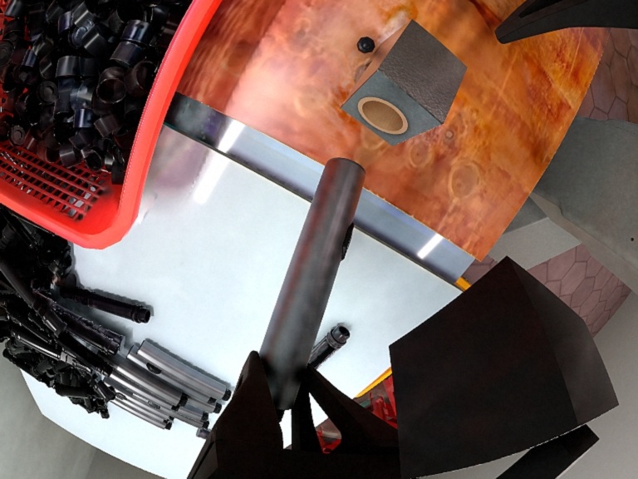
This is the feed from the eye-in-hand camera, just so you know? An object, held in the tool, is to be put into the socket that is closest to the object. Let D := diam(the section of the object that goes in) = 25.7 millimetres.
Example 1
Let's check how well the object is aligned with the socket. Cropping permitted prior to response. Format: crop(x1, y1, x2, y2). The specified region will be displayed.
crop(170, 20, 470, 320)
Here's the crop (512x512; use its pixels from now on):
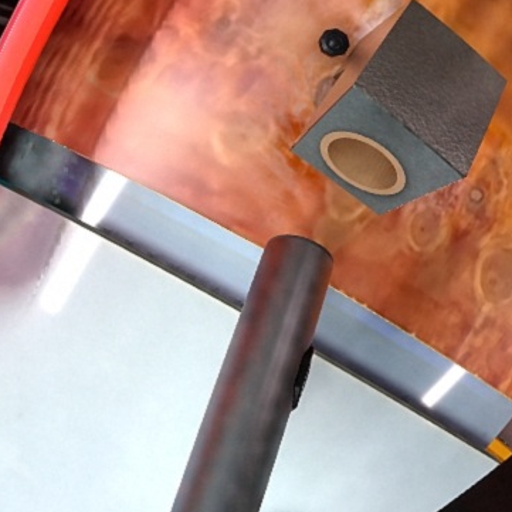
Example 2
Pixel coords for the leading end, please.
(299, 255)
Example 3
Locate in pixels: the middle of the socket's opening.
(362, 164)
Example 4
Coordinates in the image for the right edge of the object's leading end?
(332, 268)
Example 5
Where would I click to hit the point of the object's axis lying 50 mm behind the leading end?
(257, 382)
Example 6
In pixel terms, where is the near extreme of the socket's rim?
(373, 146)
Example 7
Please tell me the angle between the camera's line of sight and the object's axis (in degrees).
59°
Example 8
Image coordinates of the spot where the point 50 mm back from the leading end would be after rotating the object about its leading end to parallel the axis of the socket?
(229, 375)
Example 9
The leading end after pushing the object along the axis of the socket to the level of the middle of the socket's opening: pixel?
(344, 180)
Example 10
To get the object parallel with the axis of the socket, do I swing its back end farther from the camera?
Yes
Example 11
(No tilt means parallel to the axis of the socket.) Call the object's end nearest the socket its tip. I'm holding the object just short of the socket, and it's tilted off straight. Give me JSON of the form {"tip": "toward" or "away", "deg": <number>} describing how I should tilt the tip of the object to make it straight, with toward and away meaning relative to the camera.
{"tip": "toward", "deg": 12}
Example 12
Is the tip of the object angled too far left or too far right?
Too far left
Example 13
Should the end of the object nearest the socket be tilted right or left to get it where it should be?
right
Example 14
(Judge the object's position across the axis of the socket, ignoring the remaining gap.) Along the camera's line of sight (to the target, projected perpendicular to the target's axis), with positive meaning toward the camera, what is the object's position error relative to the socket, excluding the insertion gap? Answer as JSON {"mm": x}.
{"mm": -16.6}
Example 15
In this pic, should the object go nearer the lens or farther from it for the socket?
Nearer
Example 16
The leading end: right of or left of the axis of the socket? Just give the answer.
Left
